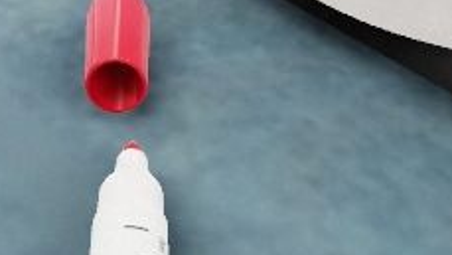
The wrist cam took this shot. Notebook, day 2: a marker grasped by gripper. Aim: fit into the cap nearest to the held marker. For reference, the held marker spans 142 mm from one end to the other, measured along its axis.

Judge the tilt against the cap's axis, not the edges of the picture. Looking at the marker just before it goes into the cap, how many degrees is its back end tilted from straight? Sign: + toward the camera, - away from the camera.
+2°
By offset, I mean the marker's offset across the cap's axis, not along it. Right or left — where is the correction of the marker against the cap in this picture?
Left
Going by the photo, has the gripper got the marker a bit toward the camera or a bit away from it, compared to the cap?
A bit toward the camera, 3.6 mm.
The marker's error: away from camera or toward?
Toward the camera.
